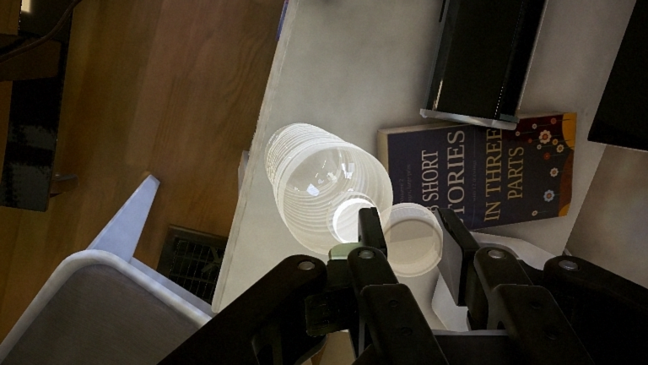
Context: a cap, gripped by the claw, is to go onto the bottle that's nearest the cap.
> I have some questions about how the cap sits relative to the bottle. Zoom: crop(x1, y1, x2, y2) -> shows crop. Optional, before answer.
crop(320, 110, 500, 290)
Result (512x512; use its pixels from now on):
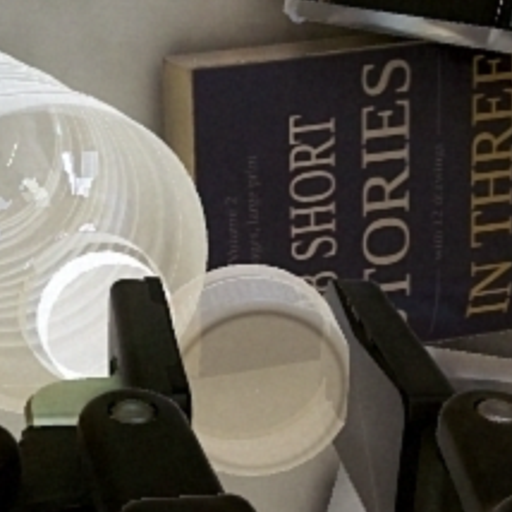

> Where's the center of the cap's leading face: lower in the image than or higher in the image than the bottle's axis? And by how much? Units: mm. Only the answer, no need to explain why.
3.1 mm higher

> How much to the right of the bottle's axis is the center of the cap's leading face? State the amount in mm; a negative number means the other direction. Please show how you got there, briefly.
Leading end at [242, 354], bottle at [111, 327]
Gap along the axis ≈ 23.0 mm
Pushed straight on, it lands at [186, 304]
Its miss has a component of 74.6 px to the right
Scale that way ≈ 5.94 px/mm
Offset = 74.6 / 5.94 = 12.6 mm
So: 12.6

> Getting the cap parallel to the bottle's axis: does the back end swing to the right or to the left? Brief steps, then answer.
Leading end at [242, 354]
10 mm back along its center line: [255, 387]
If it were straight, that would be at [271, 380]
The difference has a component of 14.8 px to the left
At about 6.97 px/mm, that's 14.8 / 6.97 = 2.1 mm
Its back end leans asin(2.1 / 10) = 12° that way, so its leading end points to the right
So: right

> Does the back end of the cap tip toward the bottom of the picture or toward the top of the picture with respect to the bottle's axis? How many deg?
5 degrees down

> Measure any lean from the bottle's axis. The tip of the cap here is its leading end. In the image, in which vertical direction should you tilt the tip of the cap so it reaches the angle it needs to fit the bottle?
Down
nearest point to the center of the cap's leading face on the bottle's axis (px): [157, 381]
